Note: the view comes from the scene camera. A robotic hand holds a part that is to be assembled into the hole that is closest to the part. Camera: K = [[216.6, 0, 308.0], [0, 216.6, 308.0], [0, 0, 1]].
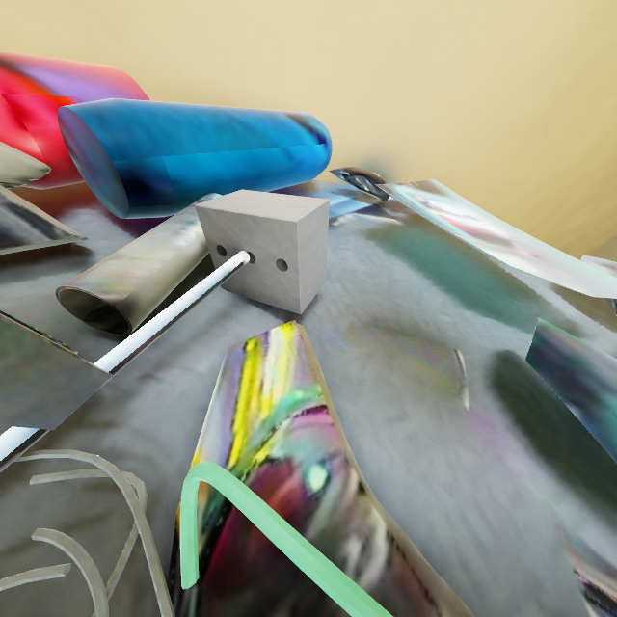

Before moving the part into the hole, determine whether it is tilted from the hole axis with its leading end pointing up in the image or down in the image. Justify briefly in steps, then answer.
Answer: Leading end at [245, 255]
50 mm back along its center line: [183, 306]
If it were straight, that would be at [179, 299]
The difference has a component of 7.4 px down in the image
At about 2.21 px/mm, that's 7.4 / 2.21 = 3.3 mm
Its rear end leans asin(3.3 / 50) = 4° that way, so its leading end points up in the image
Answer: Up

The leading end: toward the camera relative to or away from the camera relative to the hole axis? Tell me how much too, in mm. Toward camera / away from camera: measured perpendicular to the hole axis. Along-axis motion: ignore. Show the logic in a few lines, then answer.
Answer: Leading end at [245, 255], hole at [250, 257]
Gap along the axis ≈ 1.0 mm
Pushed straight in, it lands at [246, 255]
Its miss has a component of 1.4 px away from the camera
Scale that way ≈ 1.04 px/mm
Offset = 1.4 / 1.04 = 1.3 mm
Answer: 1.3 mm away

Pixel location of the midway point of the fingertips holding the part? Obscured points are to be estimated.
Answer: [61, 384]

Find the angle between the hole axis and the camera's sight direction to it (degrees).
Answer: 48

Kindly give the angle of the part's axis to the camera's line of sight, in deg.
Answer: 51

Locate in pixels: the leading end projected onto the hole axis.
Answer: [249, 258]

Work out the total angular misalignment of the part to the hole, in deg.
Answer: 5
